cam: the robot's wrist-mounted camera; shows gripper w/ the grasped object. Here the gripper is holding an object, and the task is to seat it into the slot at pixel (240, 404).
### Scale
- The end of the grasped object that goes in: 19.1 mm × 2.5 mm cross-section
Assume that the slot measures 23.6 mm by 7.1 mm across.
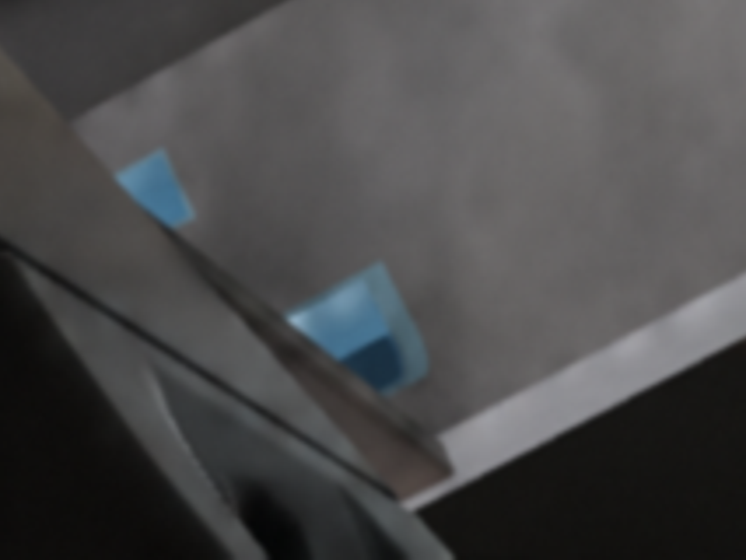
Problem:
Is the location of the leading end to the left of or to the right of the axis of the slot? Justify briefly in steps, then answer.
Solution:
Leading end at [326, 528], slot at [240, 404]
Gap along the axis ≈ 7.5 mm
Pushed straight in, it lands at [351, 535]
Its miss has a component of 102.6 px right
Scale that way ≈ 14.2 px/mm
Offset = 102.6 / 14.2 = 7.2 mm
Answer: Right
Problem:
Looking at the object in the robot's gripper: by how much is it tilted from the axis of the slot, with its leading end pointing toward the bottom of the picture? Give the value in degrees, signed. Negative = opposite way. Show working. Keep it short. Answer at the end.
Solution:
Leading end at [326, 528]
10 mm back along its center line: [263, 485]
If it were straight, that would be at [288, 518]
The difference has a component of 33.7 px toward the top of the picture
At about 17.65 px/mm, that's 33.7 / 17.65 = 1.9 mm
Its tail end leans asin(1.9 / 10) = 11° that way, so its leading end points toward the bottom of the picture
Answer: 11
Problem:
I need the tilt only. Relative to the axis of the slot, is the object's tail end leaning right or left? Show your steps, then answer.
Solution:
Leading end at [326, 528]
10 mm back along its center line: [263, 485]
If it were straight, that would be at [288, 518]
The difference has a component of 24.8 px left
At about 15.89 px/mm, that's 24.8 / 15.89 = 1.6 mm
Its tail end leans asin(1.6 / 10) = 9° that way, so its leading end points right
Answer: Left
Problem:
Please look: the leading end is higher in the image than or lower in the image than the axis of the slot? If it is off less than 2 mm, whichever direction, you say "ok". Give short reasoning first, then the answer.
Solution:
Leading end at [326, 528], slot at [240, 404]
Gap along the axis ≈ 7.5 mm
Pushed straight in, it lands at [351, 535]
Its miss has a component of 134.7 px toward the bottom of the picture
Scale that way ≈ 15.63 px/mm
Offset = 134.7 / 15.63 = 8.6 mm
Answer: Lower
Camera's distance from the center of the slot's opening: 16.9 cm
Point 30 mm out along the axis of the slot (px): [107, 349]
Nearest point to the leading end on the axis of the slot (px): [211, 392]
